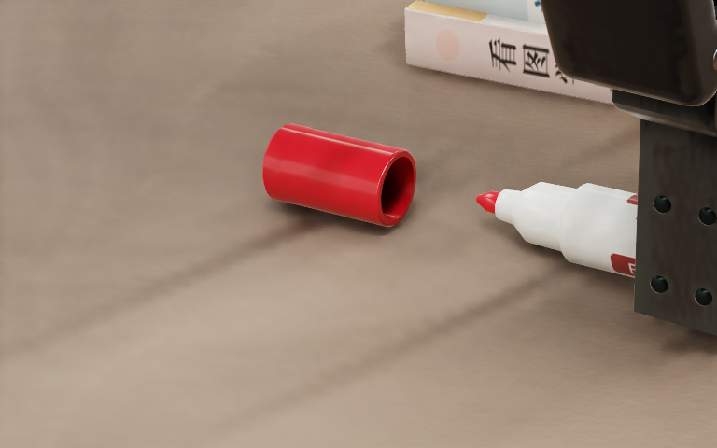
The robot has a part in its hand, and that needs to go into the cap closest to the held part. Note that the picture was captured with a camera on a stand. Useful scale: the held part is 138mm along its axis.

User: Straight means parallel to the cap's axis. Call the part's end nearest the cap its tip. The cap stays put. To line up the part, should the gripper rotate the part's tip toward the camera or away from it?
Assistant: Rotate the tip 4° toward the camera.
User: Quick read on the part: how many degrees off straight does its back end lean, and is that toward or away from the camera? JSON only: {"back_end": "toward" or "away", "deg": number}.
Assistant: {"back_end": "toward", "deg": 4}
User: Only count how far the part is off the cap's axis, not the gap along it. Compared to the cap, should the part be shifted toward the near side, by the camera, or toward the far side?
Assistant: Toward the near side, 8.1 mm.
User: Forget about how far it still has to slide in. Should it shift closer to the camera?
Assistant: Yes
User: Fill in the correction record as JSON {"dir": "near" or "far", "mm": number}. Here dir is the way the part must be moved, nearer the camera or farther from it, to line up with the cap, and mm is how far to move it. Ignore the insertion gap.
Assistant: {"dir": "near", "mm": 8.1}
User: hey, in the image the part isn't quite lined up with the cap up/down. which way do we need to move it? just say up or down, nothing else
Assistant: down
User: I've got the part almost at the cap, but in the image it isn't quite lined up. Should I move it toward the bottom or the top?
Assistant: bottom
